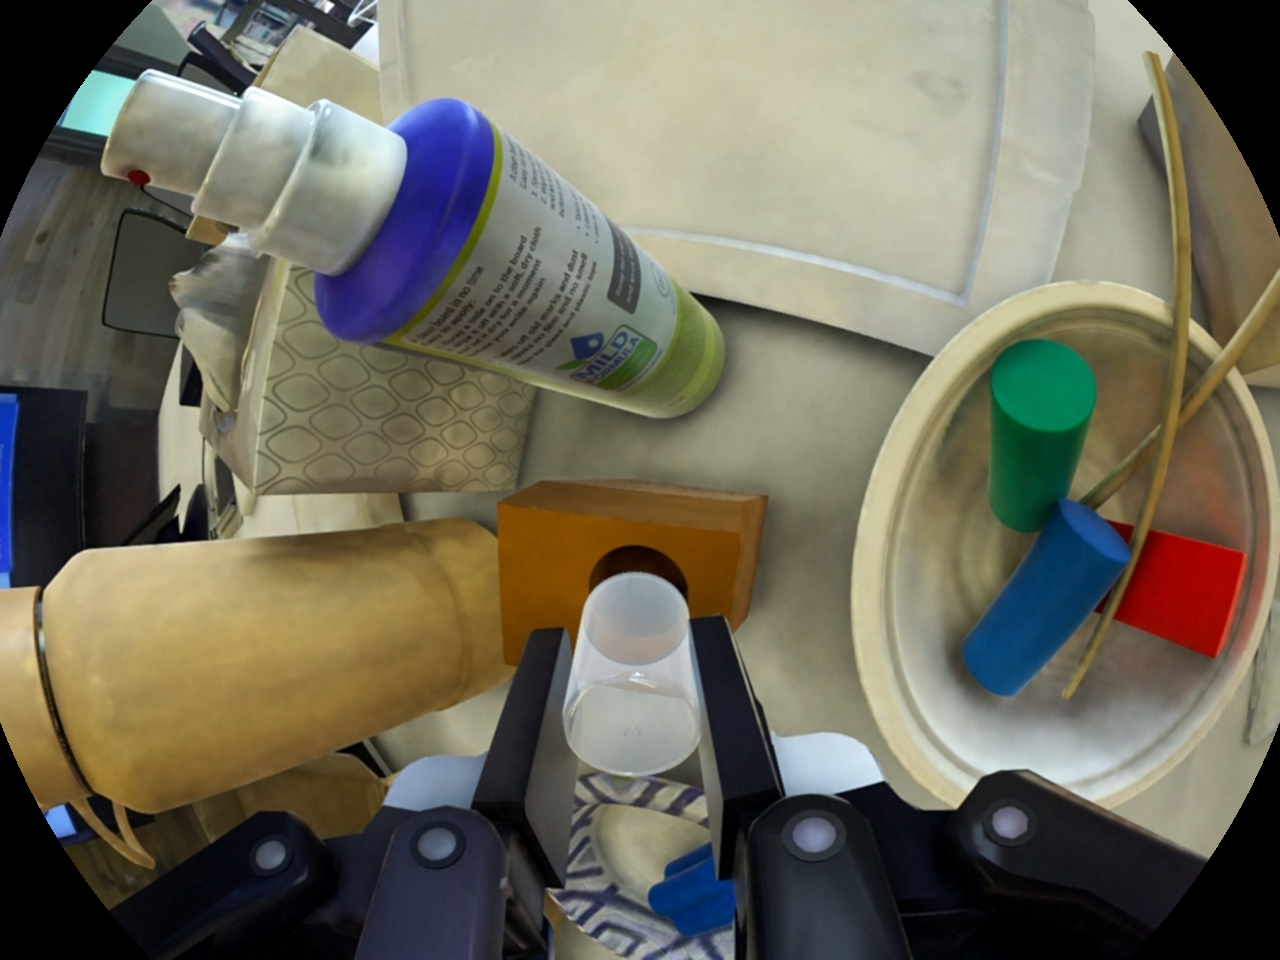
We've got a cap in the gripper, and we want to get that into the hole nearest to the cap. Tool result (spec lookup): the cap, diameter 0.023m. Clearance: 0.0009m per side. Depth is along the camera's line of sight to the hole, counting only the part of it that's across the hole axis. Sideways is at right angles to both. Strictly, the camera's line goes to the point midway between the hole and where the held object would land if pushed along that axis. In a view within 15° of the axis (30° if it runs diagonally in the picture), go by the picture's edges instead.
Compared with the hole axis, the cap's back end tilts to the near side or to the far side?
Near side
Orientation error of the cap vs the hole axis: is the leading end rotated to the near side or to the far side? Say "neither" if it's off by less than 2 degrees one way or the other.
Far side
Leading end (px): (635, 621)
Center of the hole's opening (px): (637, 593)
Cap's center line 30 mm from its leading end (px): (633, 705)
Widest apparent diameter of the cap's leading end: 106 px
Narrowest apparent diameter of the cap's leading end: 93 px
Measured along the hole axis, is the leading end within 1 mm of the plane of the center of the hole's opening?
No
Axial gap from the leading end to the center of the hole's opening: 13.6 mm
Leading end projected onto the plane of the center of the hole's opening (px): (647, 595)
